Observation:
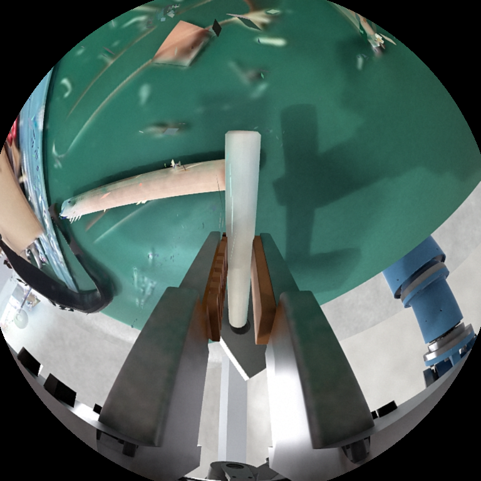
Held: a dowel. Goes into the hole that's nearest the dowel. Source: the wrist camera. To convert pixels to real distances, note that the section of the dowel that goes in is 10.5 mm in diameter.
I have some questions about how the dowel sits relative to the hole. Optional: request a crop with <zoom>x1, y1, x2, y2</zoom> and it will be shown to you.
<zoom>180, 250, 280, 350</zoom>
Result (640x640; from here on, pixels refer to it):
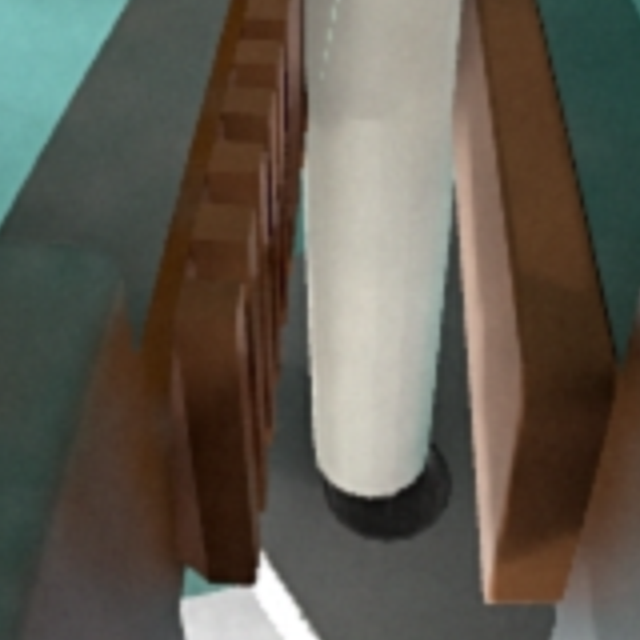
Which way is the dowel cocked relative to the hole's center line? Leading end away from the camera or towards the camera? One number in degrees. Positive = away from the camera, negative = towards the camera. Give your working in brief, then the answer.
If it were straight, the dowel would be seen about 21° from end-on
It's seen about 30° from end-on
Its back end leans 30 - 21 = 9° away from the camera, so its leading end points towards the camera
Answer: -9
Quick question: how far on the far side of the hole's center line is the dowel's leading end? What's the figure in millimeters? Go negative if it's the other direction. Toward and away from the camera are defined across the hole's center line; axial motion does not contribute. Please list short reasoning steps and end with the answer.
Leading end at [371, 453], hole at [387, 482]
Gap along the axis ≈ 1.5 mm
Pushed straight in, it lands at [371, 459]
Its miss has a component of 22.7 px away from the camera
Scale that way ≈ 9.48 px/mm
Offset = 22.7 / 9.48 = 2.4 mm
Answer: +2.4
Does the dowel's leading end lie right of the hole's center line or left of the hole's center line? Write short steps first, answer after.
Leading end at [371, 453], hole at [387, 482]
Gap along the axis ≈ 1.5 mm
Pushed straight in, it lands at [371, 459]
Its miss has a component of 17.8 px left
Scale that way ≈ 10.48 px/mm
Offset = 17.8 / 10.48 = 1.7 mm
Answer: Left
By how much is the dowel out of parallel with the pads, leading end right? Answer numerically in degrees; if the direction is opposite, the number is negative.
0
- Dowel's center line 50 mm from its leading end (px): [382, 50]
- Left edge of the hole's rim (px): [327, 479]
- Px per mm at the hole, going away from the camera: 9.6
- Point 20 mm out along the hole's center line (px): [393, 402]
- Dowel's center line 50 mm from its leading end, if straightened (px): [381, 147]
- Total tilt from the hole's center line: 9°
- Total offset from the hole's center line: 2.9 mm
